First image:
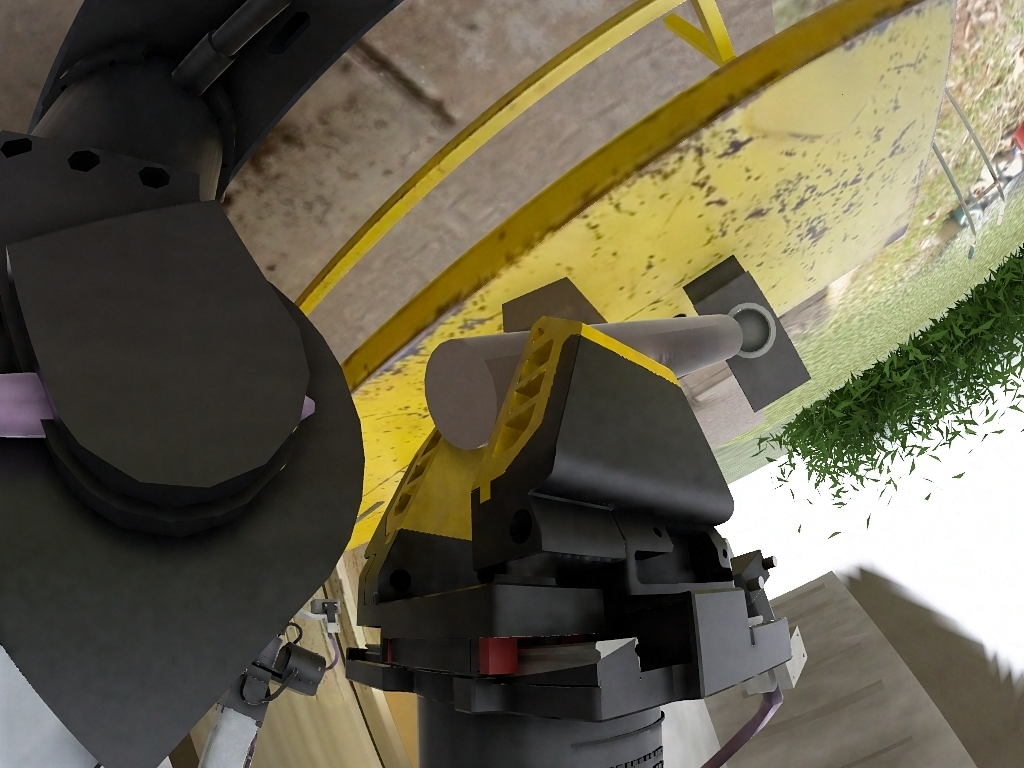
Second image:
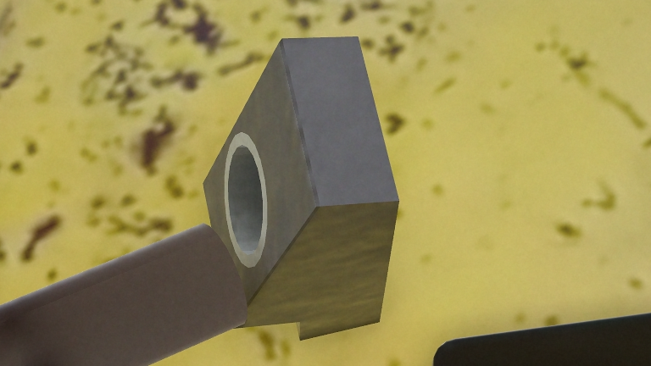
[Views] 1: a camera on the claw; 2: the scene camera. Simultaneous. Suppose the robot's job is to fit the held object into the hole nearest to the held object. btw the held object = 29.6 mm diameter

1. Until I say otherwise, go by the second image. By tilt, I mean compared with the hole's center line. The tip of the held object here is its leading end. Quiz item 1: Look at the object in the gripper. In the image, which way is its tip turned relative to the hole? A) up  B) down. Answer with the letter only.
A
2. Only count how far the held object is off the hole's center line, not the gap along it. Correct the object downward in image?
No
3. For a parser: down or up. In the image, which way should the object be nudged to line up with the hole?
up
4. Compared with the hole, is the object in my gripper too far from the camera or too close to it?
It's too close to the camera.
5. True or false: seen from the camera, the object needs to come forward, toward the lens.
False
